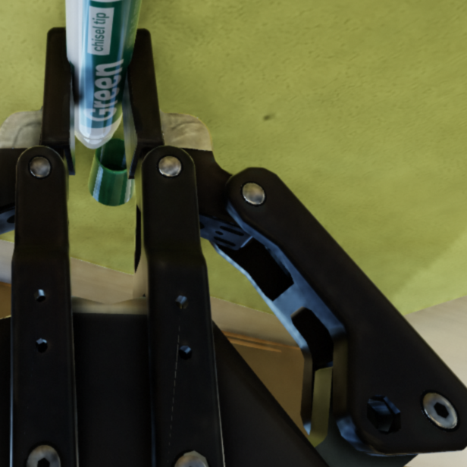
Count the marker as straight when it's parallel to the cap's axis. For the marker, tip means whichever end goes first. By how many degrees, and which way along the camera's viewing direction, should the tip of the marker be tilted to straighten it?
12° toward the camera
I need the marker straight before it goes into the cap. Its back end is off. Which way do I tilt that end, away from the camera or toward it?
Away from the camera.
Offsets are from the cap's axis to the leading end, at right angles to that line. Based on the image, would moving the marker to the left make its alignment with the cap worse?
Yes
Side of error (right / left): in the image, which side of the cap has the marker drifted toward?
Left
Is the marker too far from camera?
No
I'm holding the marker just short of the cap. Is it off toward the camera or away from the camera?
It's off toward the camera.
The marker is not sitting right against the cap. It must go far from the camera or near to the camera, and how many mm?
Far from the camera, by 3 mm.
